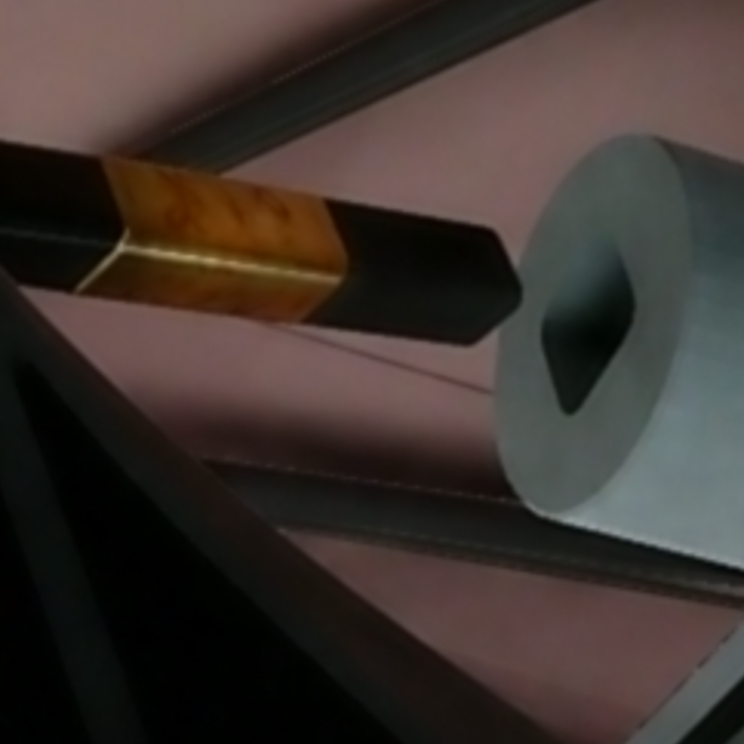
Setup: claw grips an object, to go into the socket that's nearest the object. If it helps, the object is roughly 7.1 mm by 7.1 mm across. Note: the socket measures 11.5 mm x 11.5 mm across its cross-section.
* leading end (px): [482, 287]
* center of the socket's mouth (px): [586, 320]
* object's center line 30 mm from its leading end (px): [167, 237]
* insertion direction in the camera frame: [0.91, 0.29, 0.30]
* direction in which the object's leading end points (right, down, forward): [0.72, 0.19, 0.67]
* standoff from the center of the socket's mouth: 10.0 mm
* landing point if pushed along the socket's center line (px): [606, 322]
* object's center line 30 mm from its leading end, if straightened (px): [87, 174]

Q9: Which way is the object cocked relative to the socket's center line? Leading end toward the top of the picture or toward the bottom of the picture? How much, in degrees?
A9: up, 5°

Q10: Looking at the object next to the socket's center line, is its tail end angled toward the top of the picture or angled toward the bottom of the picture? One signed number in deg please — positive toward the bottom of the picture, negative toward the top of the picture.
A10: 5

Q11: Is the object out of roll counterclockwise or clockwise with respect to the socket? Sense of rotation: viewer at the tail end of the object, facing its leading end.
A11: clockwise

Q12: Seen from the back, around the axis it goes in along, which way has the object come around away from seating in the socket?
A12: Clockwise

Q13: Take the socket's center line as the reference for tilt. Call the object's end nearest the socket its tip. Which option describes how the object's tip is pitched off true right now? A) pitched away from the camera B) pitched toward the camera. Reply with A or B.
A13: A

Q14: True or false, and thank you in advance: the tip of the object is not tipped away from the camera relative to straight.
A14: False

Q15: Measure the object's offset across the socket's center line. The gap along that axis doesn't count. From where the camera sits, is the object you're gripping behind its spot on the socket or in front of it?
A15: In front

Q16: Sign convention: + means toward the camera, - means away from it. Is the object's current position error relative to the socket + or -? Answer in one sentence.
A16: The error is +.
